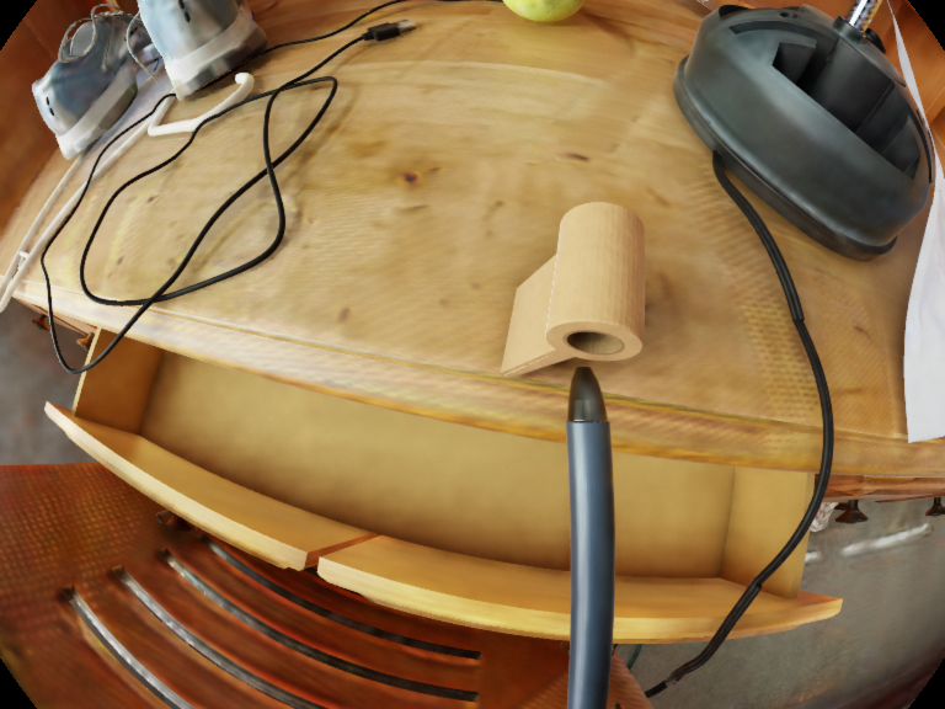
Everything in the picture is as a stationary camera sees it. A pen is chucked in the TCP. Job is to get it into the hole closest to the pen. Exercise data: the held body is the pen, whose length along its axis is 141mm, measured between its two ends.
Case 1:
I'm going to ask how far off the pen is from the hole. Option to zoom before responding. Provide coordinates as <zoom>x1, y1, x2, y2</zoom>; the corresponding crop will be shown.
<zoom>440, 290, 700, 550</zoom>
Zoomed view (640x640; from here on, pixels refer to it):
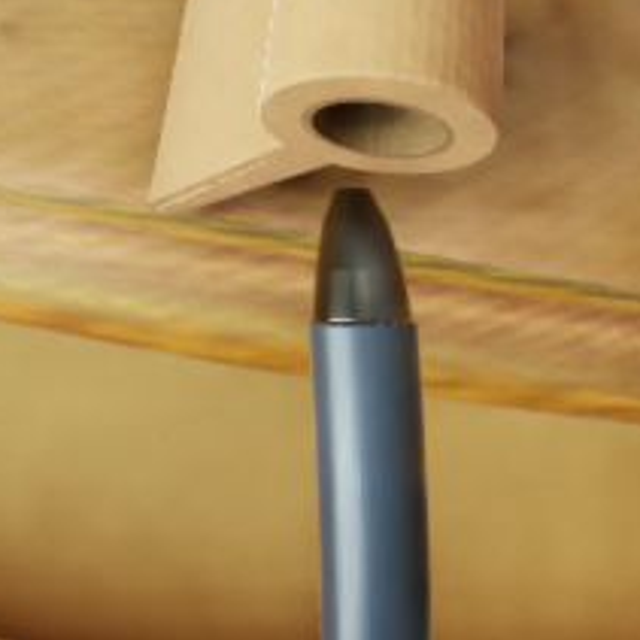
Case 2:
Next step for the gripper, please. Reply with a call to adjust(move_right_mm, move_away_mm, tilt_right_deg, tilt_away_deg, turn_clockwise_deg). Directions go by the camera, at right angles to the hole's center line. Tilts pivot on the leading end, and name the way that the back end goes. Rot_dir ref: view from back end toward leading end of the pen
adjust(1.8, -6.7, -13, -8, 0)
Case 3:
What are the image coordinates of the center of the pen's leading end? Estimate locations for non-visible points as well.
(350, 187)
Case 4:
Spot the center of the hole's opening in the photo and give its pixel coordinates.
(377, 130)
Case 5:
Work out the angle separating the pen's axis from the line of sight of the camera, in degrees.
79°
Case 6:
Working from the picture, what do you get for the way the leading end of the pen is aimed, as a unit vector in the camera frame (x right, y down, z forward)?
[-0.04, -0.97, 0.24]
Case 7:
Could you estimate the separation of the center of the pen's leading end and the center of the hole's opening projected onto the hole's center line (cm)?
0.31 cm
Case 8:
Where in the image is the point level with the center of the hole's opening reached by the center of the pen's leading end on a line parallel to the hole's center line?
(354, 155)
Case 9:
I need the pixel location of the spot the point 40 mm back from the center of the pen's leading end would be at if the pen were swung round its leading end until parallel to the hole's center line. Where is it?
(273, 632)
